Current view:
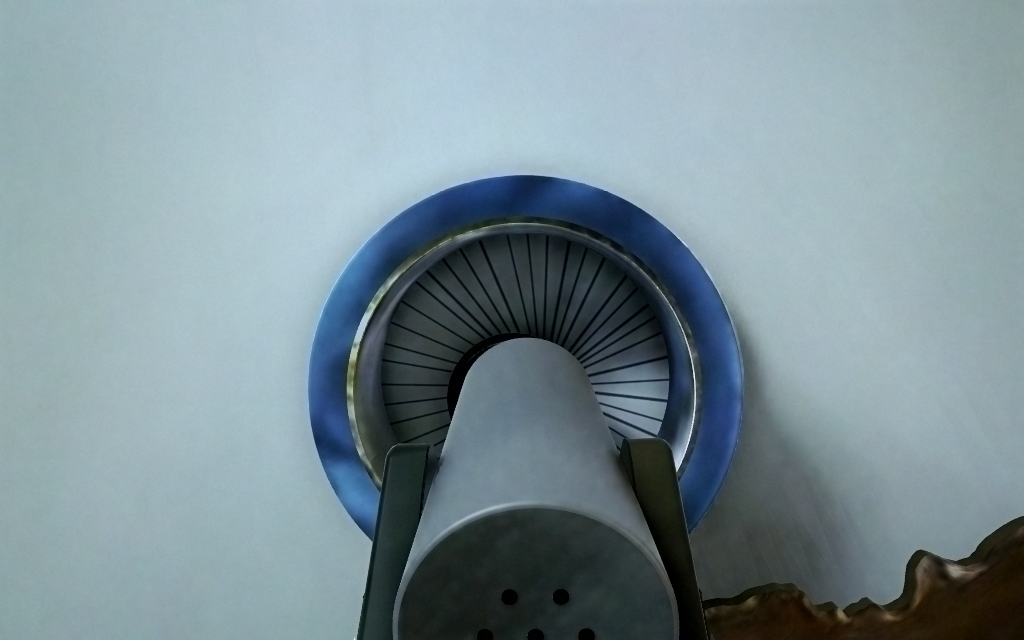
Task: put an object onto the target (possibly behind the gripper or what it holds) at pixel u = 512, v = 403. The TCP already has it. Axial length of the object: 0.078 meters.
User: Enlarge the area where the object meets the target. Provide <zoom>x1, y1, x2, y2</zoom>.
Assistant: <zoom>270, 120, 790, 640</zoom>
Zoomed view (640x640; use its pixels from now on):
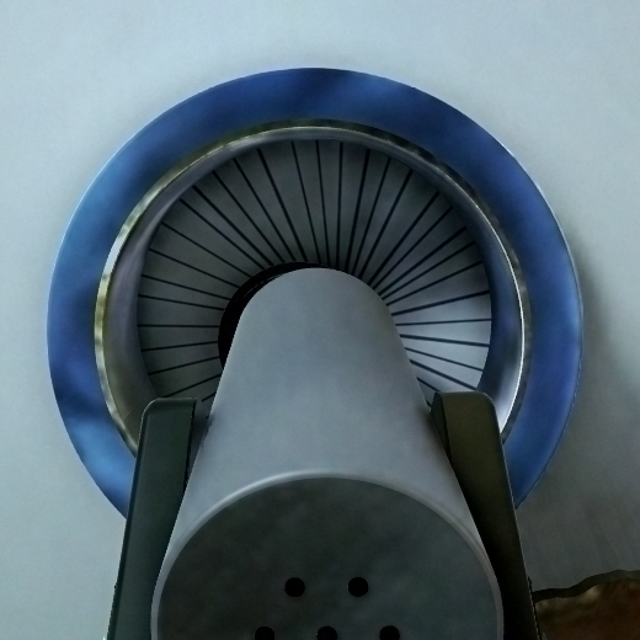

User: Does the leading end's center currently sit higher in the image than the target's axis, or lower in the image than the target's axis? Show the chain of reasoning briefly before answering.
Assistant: Leading end at (316, 347), target at (298, 349)
Gap along the axis ≈ 3.2 mm
Pushed straight on, it lands at (316, 344)
Its miss has a component of 5.0 px toward the top of the picture
Scale that way ≈ 5.04 px/mm
Offset = 5.0 / 5.04 = 1.0 mm
Answer: Higher

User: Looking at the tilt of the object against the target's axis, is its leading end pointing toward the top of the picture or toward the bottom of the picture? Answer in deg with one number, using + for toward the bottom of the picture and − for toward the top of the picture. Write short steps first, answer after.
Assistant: Leading end at (316, 347)
50 mm back along its center line: (321, 476)
If it were straight, that would be at (314, 425)
The difference has a component of 52.0 px toward the bottom of the picture
At about 7.85 px/mm, that's 52.0 / 7.85 = 6.6 mm
Its tail end leans asin(6.6 / 50) = 8° that way, so its leading end points toward the top of the picture
Answer: -8

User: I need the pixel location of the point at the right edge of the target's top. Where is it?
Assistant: (374, 349)

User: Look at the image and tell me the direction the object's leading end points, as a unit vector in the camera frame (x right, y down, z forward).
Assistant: [0.01, -0.19, 0.98]
